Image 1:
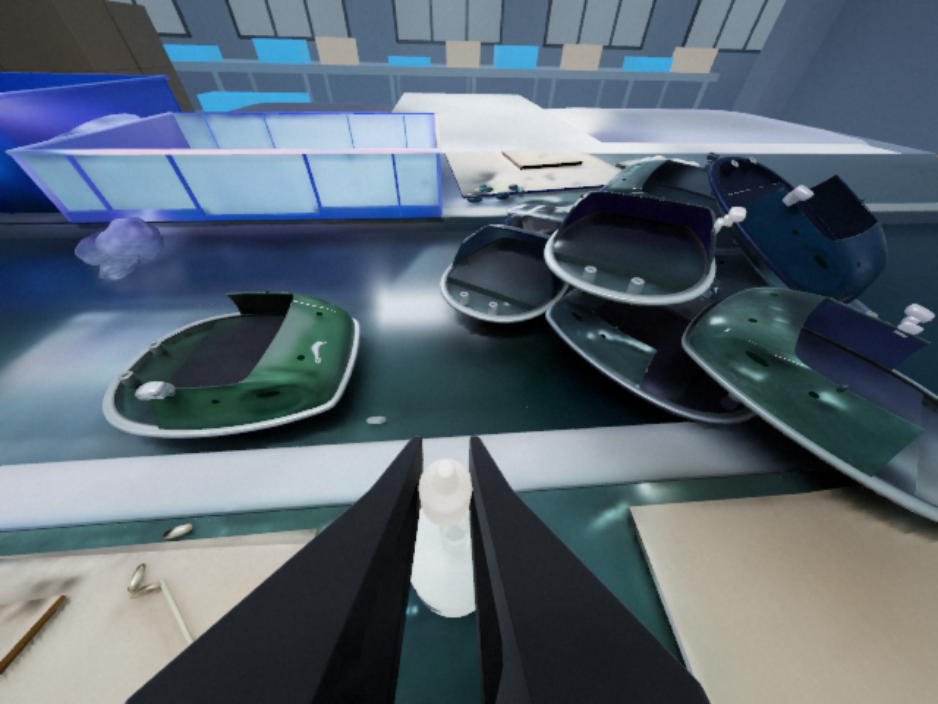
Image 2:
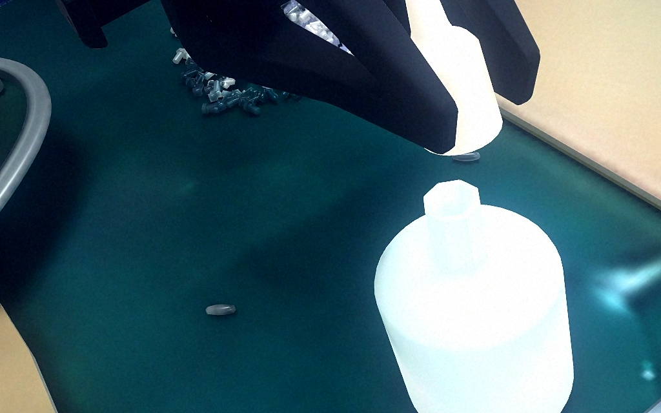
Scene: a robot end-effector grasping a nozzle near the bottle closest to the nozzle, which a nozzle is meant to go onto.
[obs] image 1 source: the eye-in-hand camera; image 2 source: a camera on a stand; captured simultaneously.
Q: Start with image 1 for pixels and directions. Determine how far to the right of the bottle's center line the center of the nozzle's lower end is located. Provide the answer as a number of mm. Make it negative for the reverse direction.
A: -2.7

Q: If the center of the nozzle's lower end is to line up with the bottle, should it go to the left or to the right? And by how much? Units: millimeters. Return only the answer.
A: Right, 2.7 mm

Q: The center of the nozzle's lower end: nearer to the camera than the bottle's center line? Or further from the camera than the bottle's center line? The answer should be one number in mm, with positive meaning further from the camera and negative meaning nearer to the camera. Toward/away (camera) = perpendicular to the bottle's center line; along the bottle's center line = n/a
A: 3.6

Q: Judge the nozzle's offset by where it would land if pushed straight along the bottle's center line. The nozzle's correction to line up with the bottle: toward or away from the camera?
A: Toward

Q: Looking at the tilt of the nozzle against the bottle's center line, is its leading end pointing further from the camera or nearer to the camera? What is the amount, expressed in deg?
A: Further, 7°

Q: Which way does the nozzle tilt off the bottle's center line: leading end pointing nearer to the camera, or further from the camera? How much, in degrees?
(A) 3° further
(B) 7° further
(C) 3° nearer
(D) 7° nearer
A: B
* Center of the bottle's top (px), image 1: (455, 527)
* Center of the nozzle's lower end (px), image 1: (445, 498)
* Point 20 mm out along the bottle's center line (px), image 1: (454, 509)
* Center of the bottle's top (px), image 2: (451, 200)
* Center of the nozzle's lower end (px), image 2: (460, 129)
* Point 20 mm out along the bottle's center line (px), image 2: (439, 132)
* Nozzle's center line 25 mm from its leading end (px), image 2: (432, 22)
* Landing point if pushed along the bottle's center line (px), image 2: (471, 200)
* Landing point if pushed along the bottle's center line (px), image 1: (447, 517)
